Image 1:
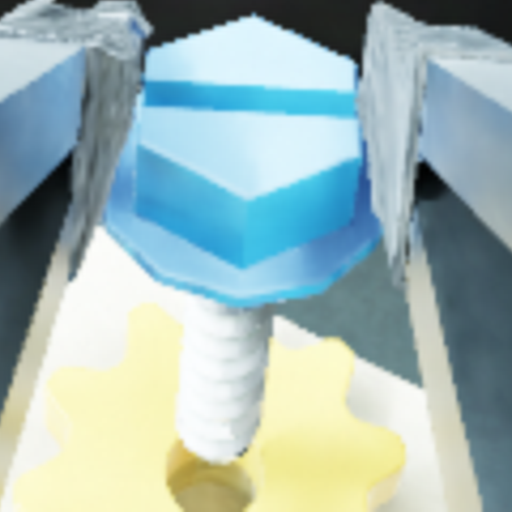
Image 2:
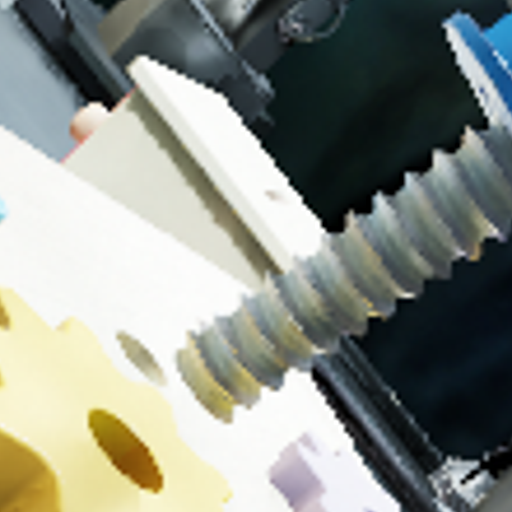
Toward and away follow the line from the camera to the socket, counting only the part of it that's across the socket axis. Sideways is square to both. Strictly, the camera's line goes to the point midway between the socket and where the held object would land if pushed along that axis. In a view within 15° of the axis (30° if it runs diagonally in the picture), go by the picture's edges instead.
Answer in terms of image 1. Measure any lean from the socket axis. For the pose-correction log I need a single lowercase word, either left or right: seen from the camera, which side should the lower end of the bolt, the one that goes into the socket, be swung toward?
left

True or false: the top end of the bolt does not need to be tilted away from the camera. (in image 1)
True

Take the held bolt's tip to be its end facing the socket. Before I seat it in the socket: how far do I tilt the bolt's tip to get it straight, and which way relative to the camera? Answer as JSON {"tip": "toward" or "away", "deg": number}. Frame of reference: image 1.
{"tip": "away", "deg": 5}

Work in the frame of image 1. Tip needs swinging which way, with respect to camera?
Away from the camera.
